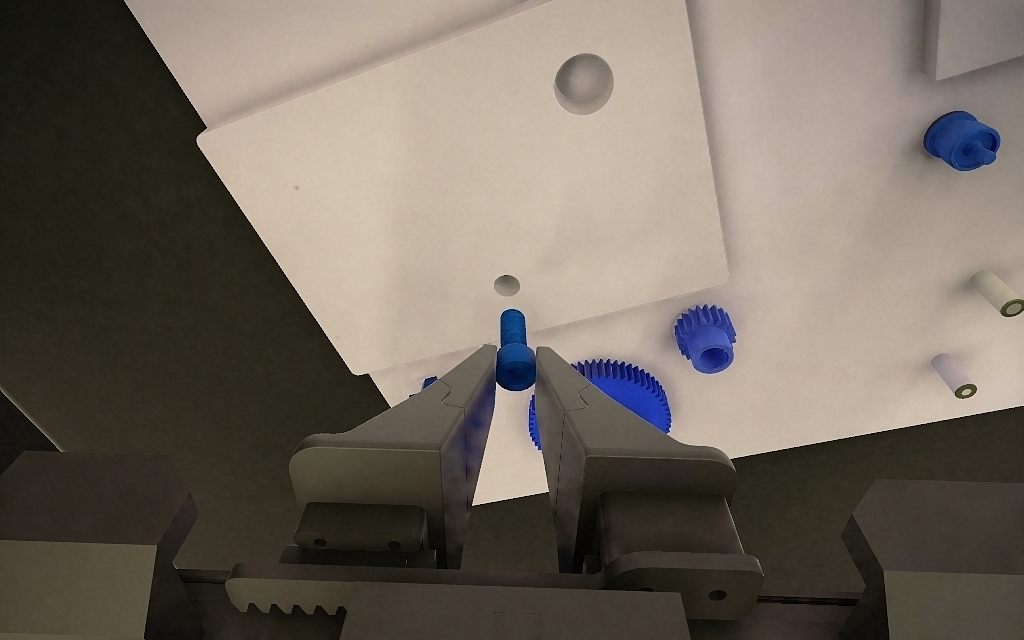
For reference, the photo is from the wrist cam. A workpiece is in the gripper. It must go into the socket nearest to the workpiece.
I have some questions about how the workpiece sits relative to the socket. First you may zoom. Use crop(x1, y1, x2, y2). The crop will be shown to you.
crop(420, 240, 580, 400)
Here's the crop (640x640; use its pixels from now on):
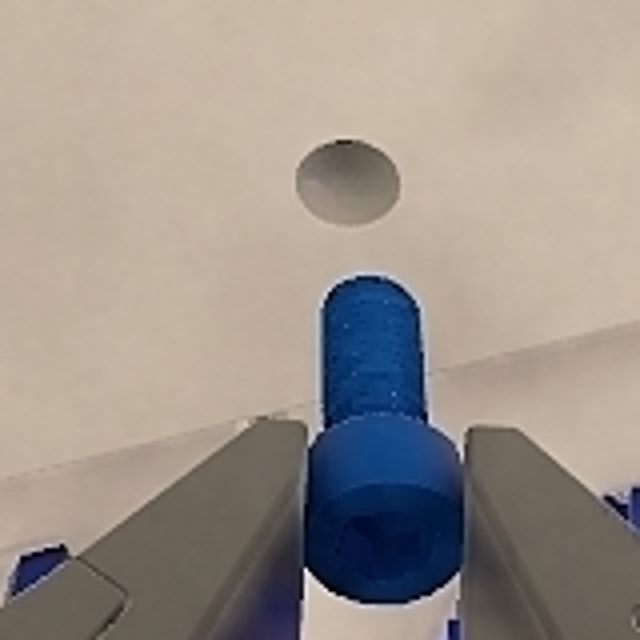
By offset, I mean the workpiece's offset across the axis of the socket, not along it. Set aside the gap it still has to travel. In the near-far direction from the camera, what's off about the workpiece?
It's too near the camera.
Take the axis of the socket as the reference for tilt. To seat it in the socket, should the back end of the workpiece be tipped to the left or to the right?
left
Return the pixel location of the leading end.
(370, 313)
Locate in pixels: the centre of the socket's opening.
(347, 185)
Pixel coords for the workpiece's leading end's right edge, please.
(420, 314)
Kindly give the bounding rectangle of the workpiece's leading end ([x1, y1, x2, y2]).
[321, 273, 420, 352]
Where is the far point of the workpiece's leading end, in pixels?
(367, 352)
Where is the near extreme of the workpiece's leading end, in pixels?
(374, 272)
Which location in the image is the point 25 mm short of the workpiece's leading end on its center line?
(382, 517)
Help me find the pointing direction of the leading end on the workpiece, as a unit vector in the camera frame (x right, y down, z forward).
[-0.03, -0.61, 0.79]
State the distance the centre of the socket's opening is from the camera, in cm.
21.6 cm
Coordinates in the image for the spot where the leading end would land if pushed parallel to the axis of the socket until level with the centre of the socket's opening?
(380, 170)
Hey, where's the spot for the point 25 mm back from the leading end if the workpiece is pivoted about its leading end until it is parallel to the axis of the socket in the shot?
(357, 516)
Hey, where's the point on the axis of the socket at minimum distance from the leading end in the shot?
(335, 328)
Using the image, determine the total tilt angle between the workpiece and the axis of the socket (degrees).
4 degrees
